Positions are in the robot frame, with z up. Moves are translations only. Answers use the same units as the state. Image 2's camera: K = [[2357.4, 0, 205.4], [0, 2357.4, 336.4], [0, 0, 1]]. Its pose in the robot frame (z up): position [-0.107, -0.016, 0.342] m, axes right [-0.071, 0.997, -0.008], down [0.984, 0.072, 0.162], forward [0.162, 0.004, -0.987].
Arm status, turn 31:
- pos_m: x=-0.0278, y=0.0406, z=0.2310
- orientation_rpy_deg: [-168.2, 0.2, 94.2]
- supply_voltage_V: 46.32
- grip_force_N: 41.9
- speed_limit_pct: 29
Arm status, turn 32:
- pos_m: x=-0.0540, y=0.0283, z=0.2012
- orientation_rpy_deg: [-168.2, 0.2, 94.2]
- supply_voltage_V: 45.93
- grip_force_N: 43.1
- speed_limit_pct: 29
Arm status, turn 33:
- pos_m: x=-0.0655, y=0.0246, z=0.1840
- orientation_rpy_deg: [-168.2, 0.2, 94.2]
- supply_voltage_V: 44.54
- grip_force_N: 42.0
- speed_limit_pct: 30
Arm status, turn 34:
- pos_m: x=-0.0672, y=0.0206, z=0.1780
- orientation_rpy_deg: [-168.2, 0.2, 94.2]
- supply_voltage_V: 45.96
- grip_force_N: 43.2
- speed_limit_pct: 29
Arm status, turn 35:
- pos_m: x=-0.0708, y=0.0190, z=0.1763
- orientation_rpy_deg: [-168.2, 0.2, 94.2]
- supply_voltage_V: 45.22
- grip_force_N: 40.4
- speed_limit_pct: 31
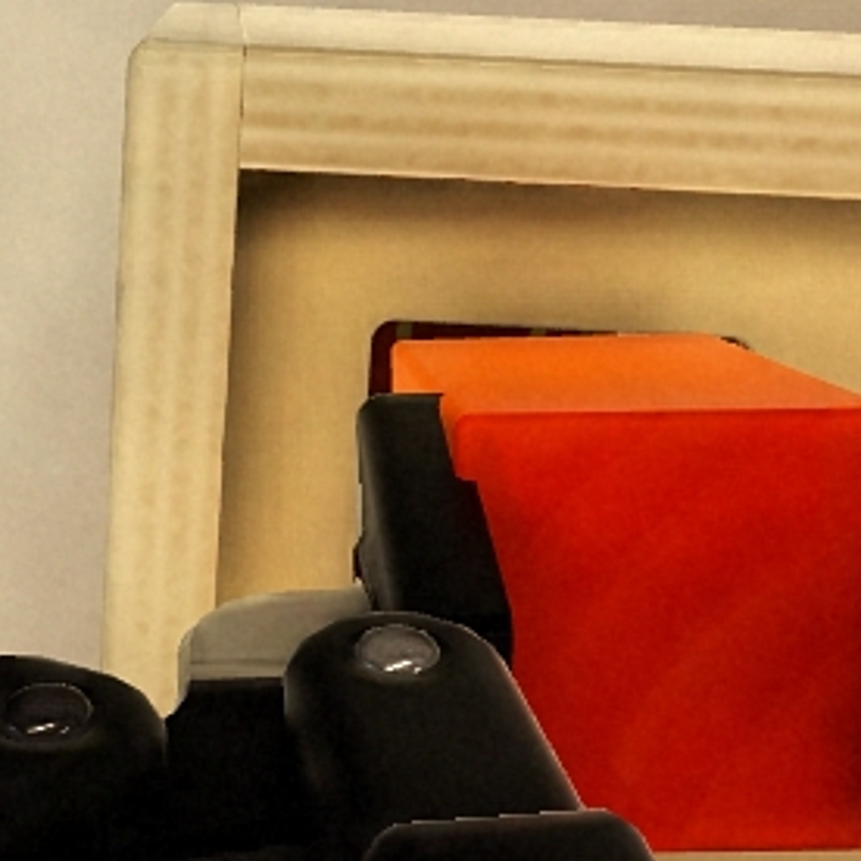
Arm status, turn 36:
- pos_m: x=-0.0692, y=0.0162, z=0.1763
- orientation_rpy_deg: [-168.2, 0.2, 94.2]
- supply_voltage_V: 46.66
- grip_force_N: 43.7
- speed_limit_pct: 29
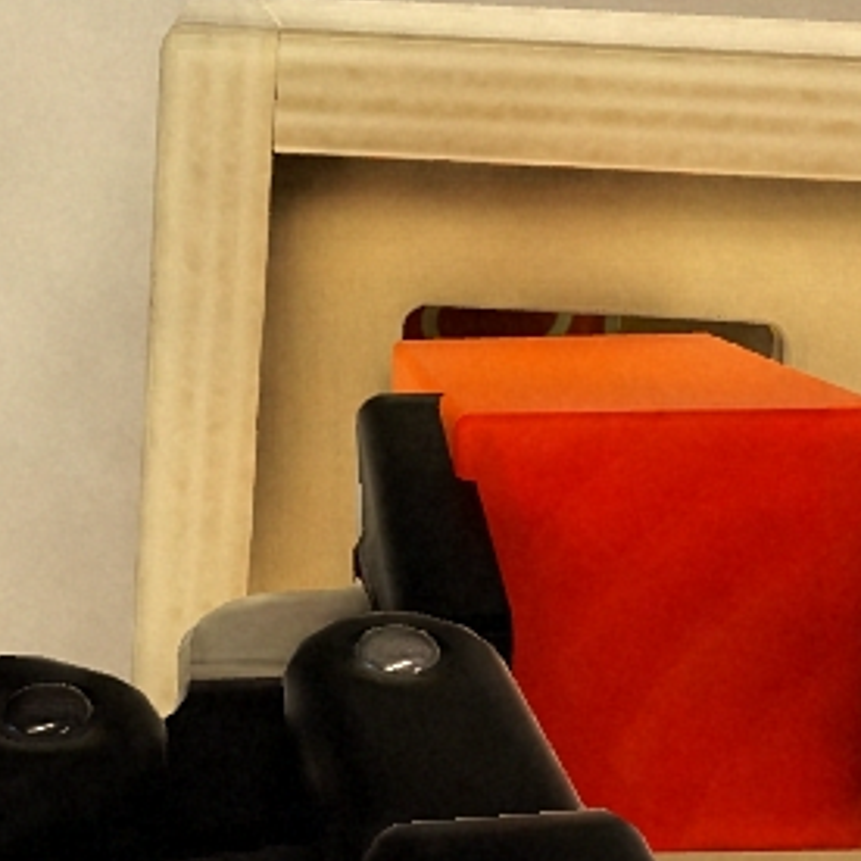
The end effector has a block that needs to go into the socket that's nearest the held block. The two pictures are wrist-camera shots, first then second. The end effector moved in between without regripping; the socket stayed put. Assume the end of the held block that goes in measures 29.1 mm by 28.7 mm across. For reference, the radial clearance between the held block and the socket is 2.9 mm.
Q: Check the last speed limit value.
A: 29%

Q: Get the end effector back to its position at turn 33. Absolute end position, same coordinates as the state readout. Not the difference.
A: x=-0.0655, y=0.0246, z=0.1840
